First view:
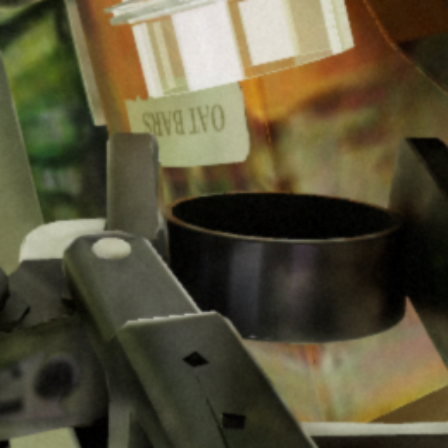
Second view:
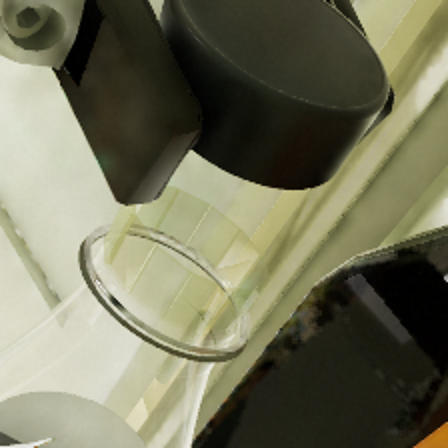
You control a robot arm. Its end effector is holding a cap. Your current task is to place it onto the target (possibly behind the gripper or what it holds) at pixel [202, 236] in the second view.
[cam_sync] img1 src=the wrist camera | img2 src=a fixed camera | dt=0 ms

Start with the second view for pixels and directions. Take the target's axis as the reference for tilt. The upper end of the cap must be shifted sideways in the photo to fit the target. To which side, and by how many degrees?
Right, 5°

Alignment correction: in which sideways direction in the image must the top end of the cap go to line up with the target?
Right

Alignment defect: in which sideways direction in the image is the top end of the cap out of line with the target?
Left

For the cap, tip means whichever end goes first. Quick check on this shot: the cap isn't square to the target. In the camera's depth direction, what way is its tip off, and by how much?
Away from the camera, 13°

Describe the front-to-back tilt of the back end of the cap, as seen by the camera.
Leaning toward the camera

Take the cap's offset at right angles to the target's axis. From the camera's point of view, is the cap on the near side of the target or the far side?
The far side.

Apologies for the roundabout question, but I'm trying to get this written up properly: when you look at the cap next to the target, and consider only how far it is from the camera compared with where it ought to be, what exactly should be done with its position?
Move it closer to the camera

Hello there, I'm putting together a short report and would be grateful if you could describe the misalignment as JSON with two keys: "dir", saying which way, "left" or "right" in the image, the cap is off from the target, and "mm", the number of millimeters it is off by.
{"dir": "left", "mm": 4}
